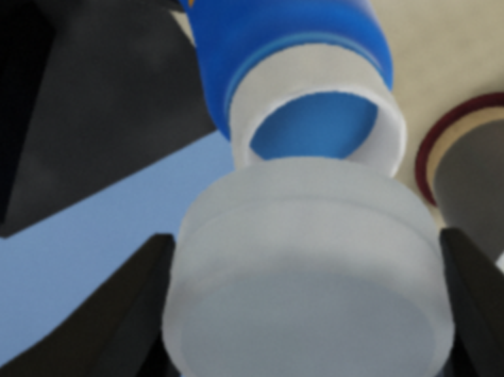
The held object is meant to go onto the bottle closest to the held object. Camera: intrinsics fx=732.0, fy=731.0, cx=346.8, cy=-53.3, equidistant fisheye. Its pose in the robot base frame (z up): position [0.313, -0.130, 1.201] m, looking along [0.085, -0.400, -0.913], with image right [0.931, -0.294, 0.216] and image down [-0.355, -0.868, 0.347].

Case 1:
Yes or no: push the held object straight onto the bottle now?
No. Tilt the held object's back end 10 degrees to the right, pivoting on its leading end. Shift the held object 7.3 mm to the right and 6.6 mm away from the viewer. Then guide it straight on.

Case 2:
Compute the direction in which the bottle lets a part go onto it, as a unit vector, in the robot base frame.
[0.00, 0.00, -1.00]

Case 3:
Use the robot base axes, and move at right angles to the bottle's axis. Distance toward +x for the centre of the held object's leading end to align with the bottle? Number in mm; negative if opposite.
6.5

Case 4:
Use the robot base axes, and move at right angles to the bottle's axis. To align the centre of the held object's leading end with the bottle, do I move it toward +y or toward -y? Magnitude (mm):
7.4 mm -y

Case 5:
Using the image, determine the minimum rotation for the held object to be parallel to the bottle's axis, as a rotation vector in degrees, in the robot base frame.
[3, 10, 0]
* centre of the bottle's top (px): (323, 155)
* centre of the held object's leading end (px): (308, 254)
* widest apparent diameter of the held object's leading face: 261 px
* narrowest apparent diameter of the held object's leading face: 178 px
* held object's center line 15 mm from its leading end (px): (308, 326)
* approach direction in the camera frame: [-0.22, -0.35, 0.91]
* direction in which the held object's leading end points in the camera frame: [-0.03, -0.37, 0.93]
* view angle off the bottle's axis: 38 degrees
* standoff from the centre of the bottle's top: 32.1 mm
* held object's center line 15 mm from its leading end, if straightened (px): (327, 324)
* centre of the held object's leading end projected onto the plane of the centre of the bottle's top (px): (279, 139)
